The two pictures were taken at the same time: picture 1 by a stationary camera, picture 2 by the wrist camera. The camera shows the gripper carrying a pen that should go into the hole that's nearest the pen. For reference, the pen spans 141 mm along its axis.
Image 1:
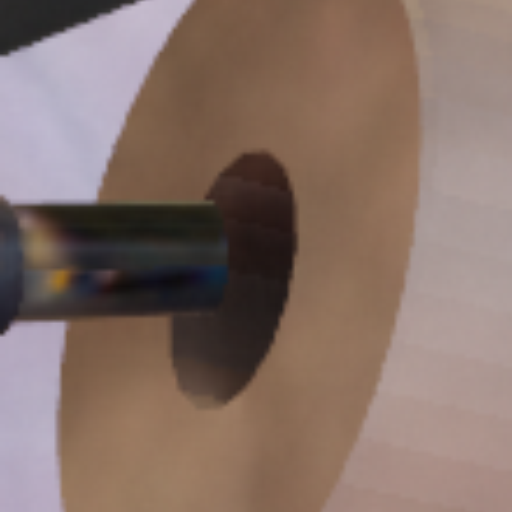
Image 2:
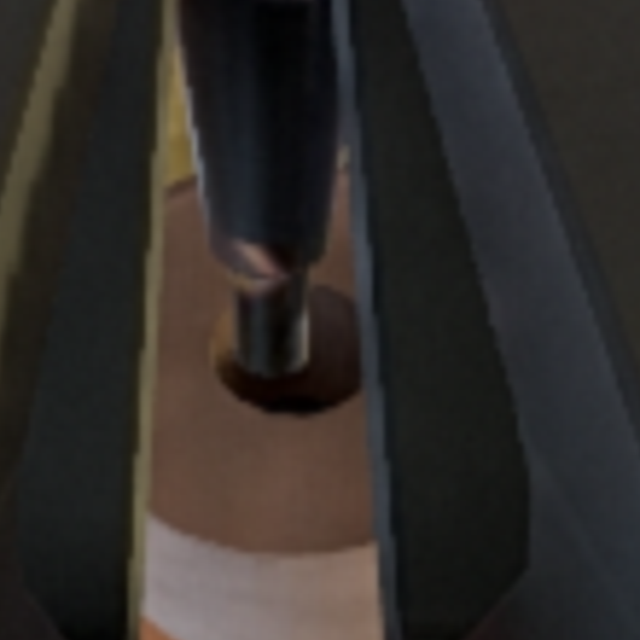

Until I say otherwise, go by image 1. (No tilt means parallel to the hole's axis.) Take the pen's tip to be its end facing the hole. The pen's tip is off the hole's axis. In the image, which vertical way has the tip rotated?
Up

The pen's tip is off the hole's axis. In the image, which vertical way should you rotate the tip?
Down

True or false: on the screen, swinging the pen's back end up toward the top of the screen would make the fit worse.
False

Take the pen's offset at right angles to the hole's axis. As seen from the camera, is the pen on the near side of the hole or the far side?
near

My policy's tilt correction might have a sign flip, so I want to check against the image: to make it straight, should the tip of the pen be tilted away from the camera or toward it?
The tip should be tilted away from the camera.

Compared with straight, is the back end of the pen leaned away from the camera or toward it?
Away from the camera

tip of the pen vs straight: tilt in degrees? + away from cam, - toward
-9°

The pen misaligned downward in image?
No

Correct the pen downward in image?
Yes

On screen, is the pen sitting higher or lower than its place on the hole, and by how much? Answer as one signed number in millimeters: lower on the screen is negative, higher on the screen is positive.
+0.8 mm
